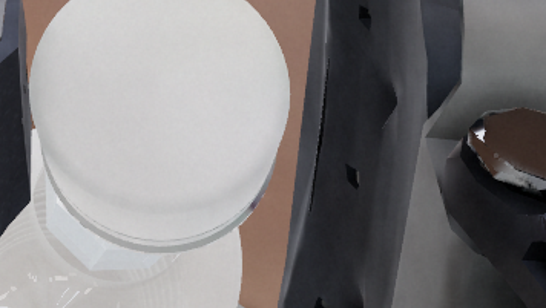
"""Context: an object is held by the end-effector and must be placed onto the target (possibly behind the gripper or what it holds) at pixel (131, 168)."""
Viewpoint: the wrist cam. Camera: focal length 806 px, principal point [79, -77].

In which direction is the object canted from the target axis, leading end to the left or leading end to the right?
right
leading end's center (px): [157, 131]
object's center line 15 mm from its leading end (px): [156, 92]
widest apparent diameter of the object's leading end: 236 px
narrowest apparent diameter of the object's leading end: 228 px
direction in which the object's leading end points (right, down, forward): [0.09, 0.54, 0.84]
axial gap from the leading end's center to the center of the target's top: 19.2 mm
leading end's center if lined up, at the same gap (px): [155, 130]
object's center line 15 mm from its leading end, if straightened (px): [181, 93]
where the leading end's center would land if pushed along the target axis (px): [133, 169]
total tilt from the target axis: 12°
